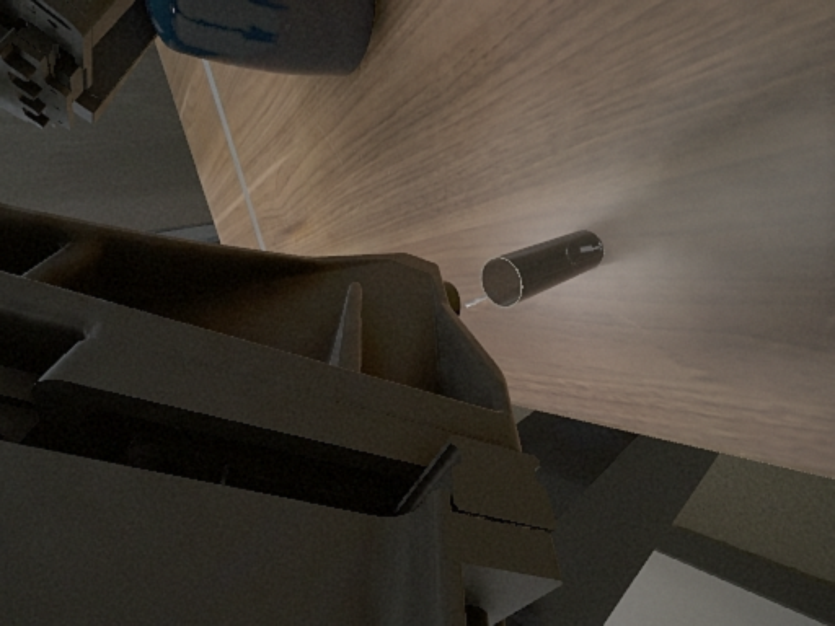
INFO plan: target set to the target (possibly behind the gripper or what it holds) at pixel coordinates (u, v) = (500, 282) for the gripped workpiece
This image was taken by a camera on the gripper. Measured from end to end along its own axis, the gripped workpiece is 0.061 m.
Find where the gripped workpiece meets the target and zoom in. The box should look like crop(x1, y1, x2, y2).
crop(400, 230, 570, 400)
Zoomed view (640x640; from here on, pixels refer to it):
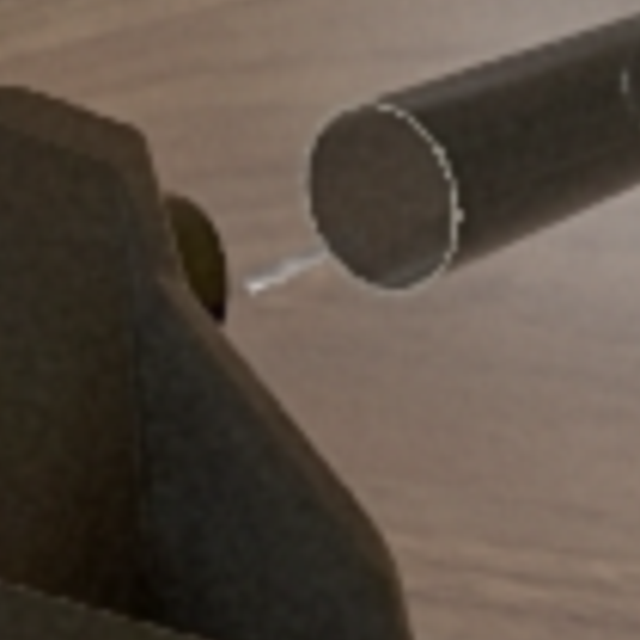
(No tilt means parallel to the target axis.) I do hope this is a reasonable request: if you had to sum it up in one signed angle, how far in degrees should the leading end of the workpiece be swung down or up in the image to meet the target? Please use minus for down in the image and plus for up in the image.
+13.9°
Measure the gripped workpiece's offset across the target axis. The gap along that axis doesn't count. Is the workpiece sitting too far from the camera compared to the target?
Yes
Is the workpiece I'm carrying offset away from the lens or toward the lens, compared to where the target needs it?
It's offset away from the lens.
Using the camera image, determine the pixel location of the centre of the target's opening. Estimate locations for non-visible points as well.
(376, 199)
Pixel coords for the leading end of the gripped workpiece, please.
(169, 283)
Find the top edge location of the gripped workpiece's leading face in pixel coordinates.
(153, 194)
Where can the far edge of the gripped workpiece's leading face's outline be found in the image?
(115, 303)
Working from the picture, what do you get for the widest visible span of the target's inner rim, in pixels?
188 px
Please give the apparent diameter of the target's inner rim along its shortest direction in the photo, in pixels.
139 px
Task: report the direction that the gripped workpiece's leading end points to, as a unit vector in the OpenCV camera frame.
[0.80, -0.05, 0.59]
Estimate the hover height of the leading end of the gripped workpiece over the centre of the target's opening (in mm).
26 mm
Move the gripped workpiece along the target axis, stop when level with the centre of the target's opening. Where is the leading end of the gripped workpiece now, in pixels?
(363, 207)
